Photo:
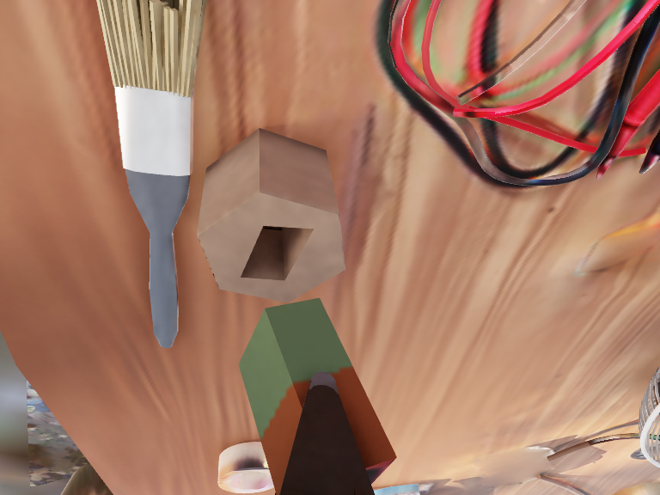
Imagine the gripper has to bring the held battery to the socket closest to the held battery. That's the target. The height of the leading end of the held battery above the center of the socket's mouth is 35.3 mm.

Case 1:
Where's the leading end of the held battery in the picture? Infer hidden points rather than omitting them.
(277, 331)
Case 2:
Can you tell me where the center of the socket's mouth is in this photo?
(275, 254)
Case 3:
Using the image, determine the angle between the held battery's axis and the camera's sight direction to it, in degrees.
56
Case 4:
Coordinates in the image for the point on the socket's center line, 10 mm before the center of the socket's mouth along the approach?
(276, 274)
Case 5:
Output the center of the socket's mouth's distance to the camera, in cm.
16.3 cm
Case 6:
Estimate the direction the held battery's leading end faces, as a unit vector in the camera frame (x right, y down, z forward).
[-0.37, -0.67, 0.65]
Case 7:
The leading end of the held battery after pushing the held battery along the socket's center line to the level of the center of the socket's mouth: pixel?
(274, 250)
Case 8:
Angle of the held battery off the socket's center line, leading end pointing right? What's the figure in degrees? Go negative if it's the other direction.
-15
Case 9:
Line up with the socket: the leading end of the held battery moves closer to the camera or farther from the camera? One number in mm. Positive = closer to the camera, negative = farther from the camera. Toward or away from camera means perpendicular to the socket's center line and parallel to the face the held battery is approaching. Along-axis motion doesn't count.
-2
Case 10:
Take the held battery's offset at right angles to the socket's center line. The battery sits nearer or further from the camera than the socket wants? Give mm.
Nearer, 2 mm.
